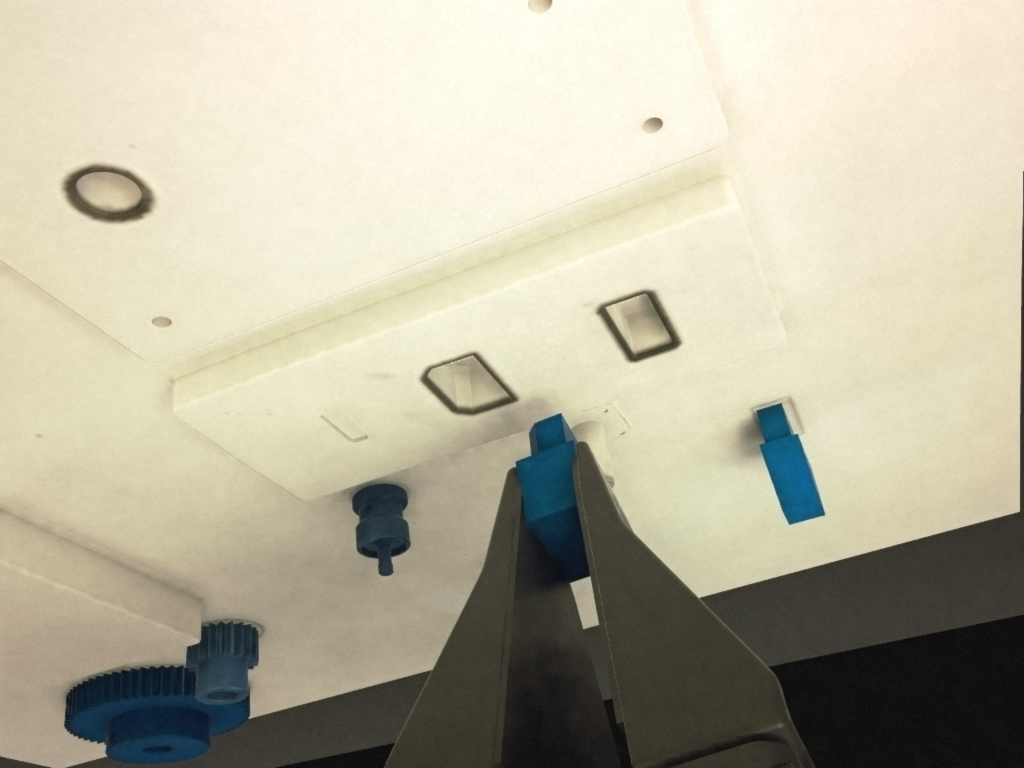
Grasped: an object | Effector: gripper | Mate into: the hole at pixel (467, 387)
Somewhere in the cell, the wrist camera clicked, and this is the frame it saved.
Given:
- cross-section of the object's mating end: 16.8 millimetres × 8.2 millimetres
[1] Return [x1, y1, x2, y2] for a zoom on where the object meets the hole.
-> [340, 320, 710, 690]
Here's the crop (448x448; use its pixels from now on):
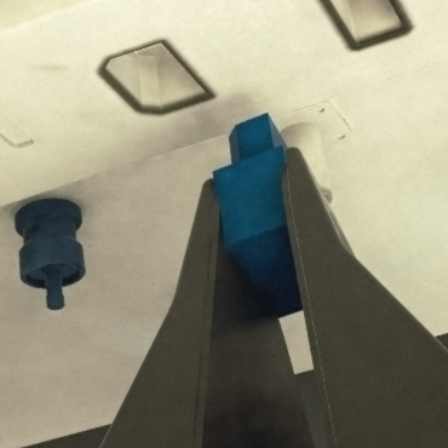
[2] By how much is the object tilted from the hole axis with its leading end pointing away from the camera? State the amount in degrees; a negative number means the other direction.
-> 15
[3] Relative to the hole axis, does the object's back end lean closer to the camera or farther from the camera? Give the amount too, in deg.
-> 15° closer
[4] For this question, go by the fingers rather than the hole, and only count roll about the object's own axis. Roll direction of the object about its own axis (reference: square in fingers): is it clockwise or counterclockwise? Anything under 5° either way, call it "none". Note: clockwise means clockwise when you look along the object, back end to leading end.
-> none
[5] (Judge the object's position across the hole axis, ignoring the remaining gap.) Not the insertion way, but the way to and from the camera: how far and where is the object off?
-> 8.4 mm too far from the camera
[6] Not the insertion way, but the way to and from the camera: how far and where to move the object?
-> 8.4 mm closer to the camera
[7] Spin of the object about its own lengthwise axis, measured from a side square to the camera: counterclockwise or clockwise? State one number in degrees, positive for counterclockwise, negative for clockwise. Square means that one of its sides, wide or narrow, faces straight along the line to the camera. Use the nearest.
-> 15
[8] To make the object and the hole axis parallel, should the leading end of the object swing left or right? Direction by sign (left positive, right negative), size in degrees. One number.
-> 1
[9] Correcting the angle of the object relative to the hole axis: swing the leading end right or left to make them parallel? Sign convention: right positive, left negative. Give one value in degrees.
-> -1
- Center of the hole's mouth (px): (154, 81)
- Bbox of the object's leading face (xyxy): [228, 114, 302, 184]
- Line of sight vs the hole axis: 58°
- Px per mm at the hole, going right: 5.9
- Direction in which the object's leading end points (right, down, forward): [-0.09, -0.67, 0.74]
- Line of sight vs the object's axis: 46°
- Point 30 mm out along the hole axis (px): (176, 241)
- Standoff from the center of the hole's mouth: 12.0 mm
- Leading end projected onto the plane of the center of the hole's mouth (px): (253, 91)
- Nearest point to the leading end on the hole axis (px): (162, 142)
